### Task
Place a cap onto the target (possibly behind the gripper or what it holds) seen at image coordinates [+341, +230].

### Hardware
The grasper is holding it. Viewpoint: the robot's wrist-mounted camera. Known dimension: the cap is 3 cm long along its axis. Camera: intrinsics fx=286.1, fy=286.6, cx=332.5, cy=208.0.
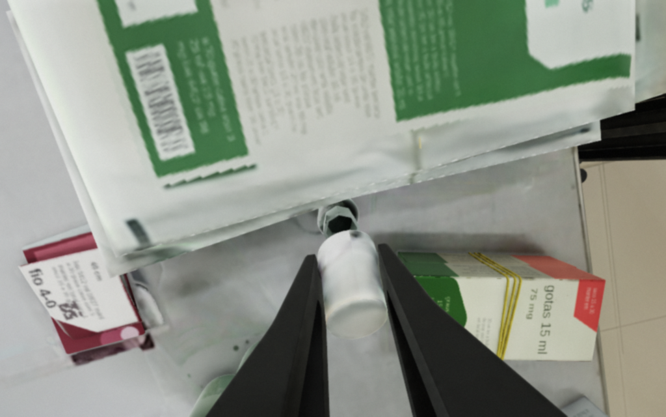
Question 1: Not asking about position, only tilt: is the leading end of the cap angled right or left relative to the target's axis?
left

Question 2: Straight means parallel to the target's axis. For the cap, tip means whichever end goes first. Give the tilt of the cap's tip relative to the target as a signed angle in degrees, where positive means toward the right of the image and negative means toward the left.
-3°

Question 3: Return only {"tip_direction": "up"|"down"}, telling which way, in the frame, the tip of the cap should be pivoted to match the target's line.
{"tip_direction": "down"}

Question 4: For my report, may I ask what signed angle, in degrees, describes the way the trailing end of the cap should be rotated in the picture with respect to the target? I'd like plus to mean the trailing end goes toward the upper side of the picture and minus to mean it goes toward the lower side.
+24°

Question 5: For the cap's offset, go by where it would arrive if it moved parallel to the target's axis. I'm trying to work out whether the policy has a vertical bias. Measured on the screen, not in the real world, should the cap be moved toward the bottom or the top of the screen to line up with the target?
Top

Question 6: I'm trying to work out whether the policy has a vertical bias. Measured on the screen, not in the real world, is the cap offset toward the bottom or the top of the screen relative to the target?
Bottom

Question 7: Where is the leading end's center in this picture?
(345, 252)

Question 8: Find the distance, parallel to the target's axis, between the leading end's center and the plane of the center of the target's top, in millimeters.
Hard to tell from nearly end-on: roughly 22 to 36 mm. A side view would help.

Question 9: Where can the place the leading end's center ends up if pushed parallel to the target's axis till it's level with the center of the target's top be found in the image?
(342, 234)
